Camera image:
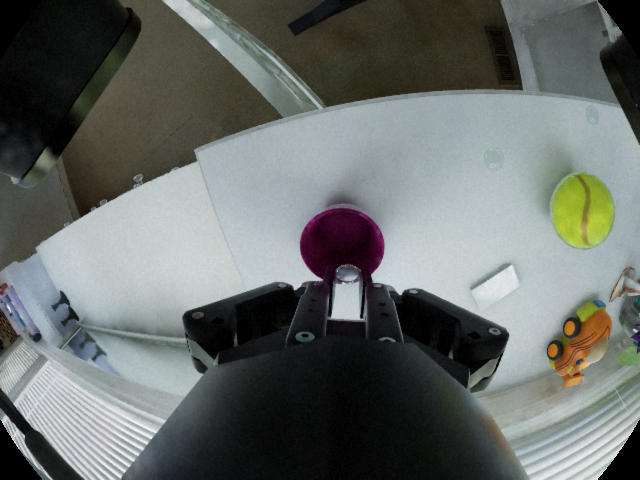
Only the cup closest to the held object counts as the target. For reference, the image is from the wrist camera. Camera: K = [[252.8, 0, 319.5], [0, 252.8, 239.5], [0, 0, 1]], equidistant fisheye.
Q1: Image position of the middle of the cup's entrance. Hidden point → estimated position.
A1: (341, 249)
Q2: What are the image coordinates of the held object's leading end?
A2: (347, 273)
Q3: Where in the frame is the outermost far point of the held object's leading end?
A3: (346, 283)
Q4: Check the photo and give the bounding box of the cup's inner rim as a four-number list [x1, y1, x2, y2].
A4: [302, 211, 381, 282]
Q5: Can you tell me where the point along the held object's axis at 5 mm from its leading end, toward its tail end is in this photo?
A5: (347, 278)
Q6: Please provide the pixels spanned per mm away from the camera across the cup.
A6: 1.3
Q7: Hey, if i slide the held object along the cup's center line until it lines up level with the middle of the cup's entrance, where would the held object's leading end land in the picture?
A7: (348, 270)
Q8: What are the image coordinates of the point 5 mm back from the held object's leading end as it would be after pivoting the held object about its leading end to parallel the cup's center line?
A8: (347, 277)
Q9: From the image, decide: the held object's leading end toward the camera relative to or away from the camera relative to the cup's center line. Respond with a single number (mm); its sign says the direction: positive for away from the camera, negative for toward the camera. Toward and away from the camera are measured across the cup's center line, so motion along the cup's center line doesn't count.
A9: 16.2
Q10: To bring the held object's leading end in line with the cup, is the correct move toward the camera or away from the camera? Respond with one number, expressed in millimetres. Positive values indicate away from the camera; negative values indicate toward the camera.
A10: -16.2
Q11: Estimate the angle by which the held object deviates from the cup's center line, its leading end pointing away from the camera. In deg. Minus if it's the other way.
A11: -8
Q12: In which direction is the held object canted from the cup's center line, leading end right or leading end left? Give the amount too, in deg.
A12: Left, 1°
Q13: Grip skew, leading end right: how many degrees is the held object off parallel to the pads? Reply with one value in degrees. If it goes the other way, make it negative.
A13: 0
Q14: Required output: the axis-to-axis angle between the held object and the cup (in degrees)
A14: 8°
